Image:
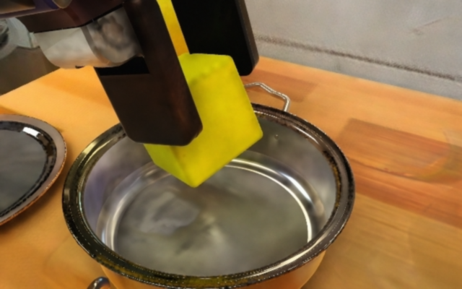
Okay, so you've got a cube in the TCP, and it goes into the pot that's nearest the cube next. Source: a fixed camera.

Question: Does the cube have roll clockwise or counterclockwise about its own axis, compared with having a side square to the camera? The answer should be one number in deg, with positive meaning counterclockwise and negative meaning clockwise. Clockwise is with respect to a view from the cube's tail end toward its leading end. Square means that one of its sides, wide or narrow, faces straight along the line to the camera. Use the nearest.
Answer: 20
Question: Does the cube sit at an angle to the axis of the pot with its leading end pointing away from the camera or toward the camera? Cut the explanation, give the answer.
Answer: toward
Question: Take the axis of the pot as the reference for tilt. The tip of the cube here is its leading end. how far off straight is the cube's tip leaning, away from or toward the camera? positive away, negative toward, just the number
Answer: -7°
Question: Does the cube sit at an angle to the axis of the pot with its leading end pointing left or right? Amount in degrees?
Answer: right, 21°
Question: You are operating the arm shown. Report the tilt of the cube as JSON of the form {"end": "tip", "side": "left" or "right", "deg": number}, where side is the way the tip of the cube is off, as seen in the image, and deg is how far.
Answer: {"end": "tip", "side": "right", "deg": 21}
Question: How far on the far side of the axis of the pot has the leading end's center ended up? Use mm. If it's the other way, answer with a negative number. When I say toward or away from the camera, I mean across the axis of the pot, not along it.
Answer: -4
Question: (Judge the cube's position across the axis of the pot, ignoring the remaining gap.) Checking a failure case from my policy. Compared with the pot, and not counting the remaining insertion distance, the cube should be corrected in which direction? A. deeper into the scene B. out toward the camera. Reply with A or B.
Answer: A
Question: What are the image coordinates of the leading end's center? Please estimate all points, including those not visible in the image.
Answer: (208, 152)
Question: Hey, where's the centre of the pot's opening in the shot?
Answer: (210, 168)
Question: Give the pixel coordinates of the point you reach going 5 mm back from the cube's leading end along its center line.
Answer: (202, 139)
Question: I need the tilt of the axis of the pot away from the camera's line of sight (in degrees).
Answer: 52°
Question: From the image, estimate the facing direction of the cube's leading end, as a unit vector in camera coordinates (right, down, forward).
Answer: [0.37, 0.81, 0.46]
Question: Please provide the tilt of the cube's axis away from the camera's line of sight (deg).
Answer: 63°
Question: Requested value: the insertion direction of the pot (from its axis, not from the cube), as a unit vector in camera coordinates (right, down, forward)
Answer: [0.01, 0.82, 0.57]
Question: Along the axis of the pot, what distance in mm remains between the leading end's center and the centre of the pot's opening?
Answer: 10 mm
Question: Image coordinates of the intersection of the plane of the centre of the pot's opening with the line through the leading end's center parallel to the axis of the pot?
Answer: (209, 175)
